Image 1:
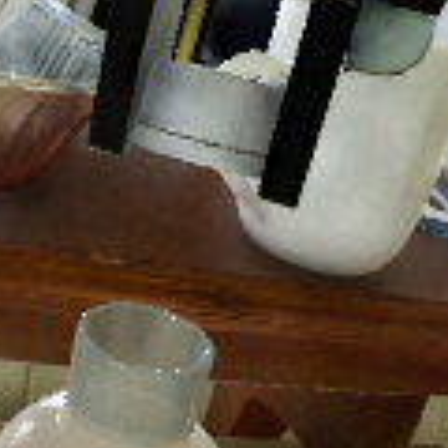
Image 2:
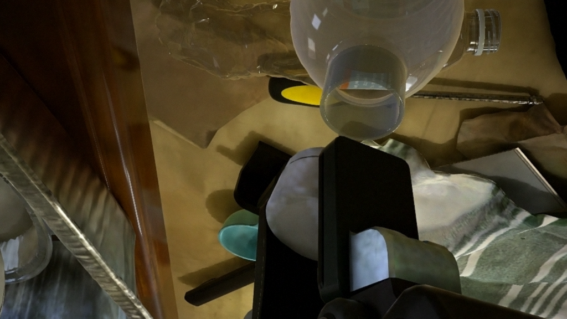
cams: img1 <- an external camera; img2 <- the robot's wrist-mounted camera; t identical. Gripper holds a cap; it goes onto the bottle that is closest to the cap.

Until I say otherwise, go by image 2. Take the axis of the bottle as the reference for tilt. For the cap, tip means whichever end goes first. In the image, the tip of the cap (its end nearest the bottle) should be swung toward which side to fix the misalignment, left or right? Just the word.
left
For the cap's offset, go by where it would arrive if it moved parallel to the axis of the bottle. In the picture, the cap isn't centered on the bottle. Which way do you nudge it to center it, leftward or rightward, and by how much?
Rightward, 4.5 mm
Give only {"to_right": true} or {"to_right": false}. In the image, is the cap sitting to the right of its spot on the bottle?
{"to_right": false}
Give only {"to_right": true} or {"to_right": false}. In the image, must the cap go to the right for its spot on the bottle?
{"to_right": true}
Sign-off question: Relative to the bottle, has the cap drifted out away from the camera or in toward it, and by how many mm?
In toward the camera, 3.3 mm
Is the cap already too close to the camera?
Yes
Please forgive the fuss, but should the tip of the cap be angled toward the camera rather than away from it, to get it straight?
Yes
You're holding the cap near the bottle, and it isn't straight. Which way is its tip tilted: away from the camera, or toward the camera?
away
